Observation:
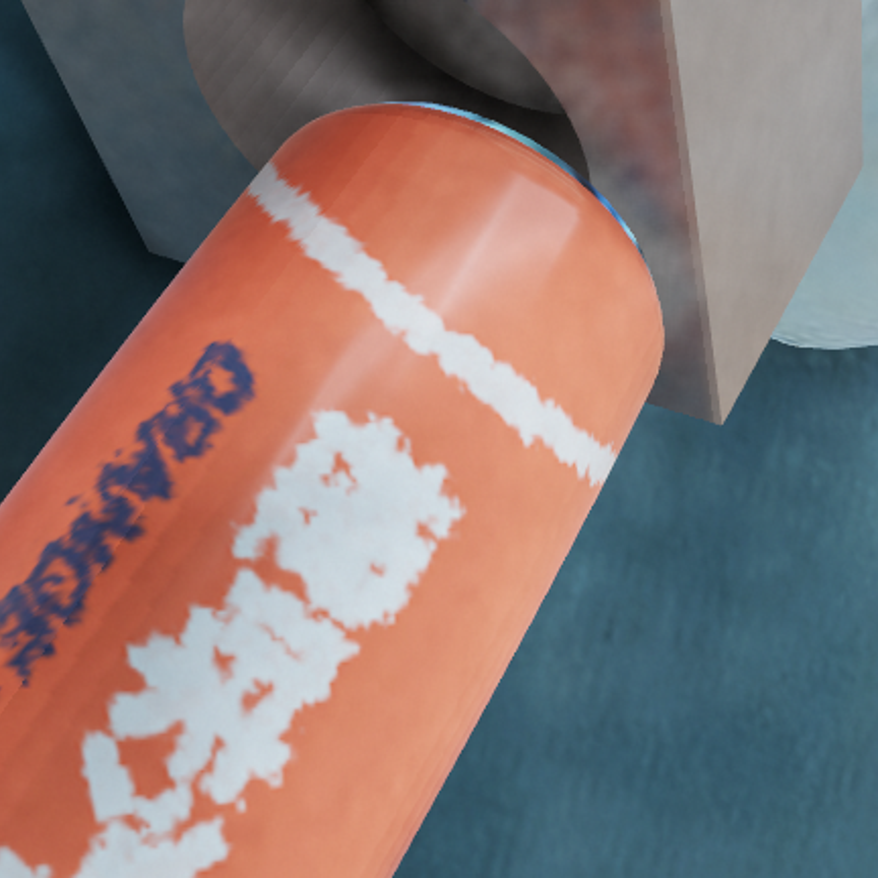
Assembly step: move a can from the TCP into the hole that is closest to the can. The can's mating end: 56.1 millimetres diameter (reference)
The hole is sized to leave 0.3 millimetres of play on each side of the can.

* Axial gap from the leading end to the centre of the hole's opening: 2.4 mm

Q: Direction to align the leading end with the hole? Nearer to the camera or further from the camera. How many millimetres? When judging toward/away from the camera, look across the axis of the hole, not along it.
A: Nearer, 6.8 mm
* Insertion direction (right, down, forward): [0.52, -0.76, 0.38]
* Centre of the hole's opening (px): (379, 124)
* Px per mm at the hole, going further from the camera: 4.6

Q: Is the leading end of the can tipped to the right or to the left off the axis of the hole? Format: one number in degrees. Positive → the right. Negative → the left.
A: 0

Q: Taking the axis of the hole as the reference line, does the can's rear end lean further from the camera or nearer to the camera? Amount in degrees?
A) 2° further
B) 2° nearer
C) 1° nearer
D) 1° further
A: B

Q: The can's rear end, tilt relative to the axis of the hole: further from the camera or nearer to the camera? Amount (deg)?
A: Nearer, 2°
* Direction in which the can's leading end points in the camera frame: [0.51, -0.75, 0.42]
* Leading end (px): (477, 247)
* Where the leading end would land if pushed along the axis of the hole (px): (485, 234)
